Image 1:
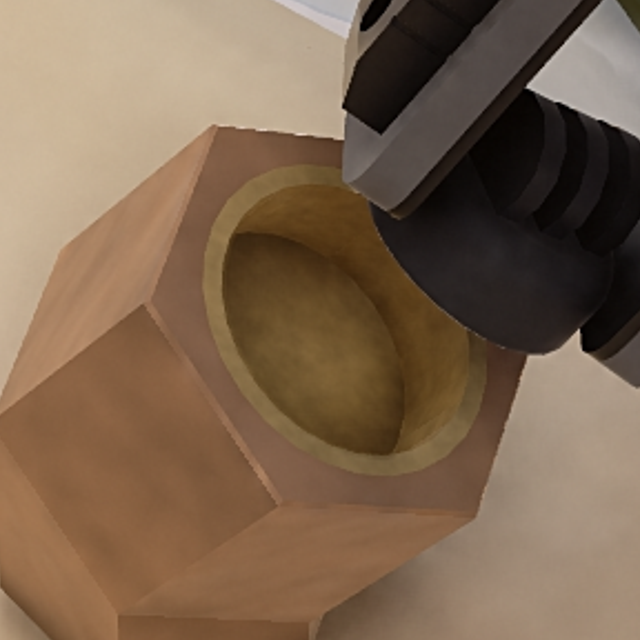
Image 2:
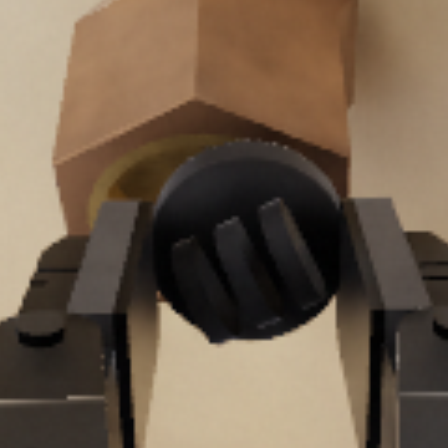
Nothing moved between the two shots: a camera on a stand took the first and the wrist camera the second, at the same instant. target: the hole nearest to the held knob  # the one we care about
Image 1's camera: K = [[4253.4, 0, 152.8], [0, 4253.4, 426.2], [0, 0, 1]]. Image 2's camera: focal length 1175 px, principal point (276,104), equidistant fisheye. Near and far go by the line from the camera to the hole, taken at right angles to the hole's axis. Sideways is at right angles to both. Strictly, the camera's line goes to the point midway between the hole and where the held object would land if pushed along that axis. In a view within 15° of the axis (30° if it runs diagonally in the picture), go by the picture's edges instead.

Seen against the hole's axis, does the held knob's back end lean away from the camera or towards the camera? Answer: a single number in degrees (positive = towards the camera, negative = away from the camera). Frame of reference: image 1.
-21.9
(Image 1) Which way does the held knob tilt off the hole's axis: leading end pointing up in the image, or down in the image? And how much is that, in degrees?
10.1 degrees down
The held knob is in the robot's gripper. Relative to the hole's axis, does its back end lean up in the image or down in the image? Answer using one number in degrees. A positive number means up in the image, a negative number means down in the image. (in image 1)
10.1
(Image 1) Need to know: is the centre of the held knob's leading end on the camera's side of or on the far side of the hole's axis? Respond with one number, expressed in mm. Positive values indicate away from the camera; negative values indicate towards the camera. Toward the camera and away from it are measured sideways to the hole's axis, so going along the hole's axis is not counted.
10
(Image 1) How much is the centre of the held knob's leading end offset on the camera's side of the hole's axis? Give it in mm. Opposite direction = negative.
-10
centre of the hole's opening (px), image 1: (347,318)
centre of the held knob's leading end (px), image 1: (464,261)
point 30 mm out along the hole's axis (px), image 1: (511,199)
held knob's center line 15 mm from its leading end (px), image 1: (556,164)
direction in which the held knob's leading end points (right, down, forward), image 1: [-0.59, 0.65, 0.48]
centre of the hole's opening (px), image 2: (205,220)
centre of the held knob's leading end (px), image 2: (248,229)
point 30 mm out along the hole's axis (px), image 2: (202,385)
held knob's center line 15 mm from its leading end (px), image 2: (249,276)
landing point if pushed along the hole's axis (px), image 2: (247,182)
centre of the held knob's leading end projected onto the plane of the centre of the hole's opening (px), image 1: (416,295)
